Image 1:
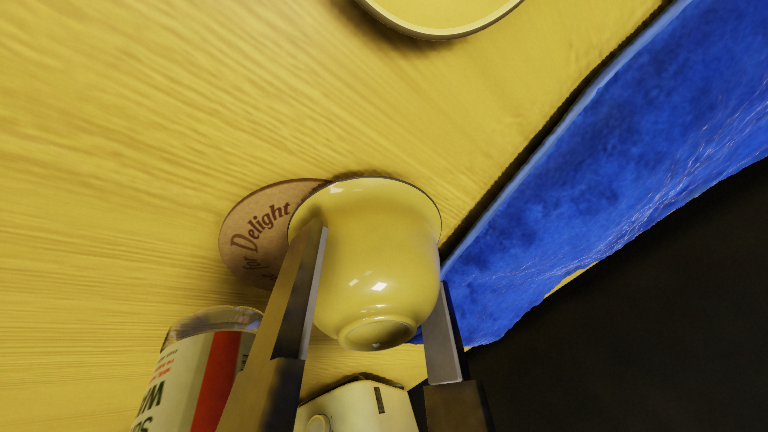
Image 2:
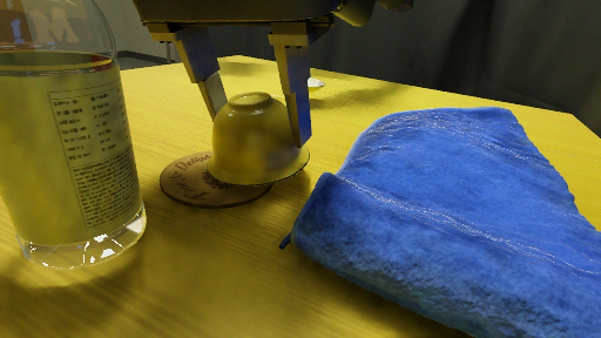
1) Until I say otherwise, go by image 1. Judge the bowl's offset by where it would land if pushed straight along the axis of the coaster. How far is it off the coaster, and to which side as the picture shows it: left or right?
34 mm to the right

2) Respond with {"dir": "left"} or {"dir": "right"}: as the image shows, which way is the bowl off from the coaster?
{"dir": "right"}

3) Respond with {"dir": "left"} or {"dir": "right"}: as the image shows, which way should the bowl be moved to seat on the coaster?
{"dir": "left"}

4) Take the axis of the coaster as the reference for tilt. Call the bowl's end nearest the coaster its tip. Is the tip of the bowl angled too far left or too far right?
Too far right

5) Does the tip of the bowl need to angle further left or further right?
Further left

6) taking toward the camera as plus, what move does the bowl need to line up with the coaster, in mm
-7 mm

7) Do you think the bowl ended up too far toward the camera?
Yes

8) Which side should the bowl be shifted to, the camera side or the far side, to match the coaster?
The far side, 7 mm.
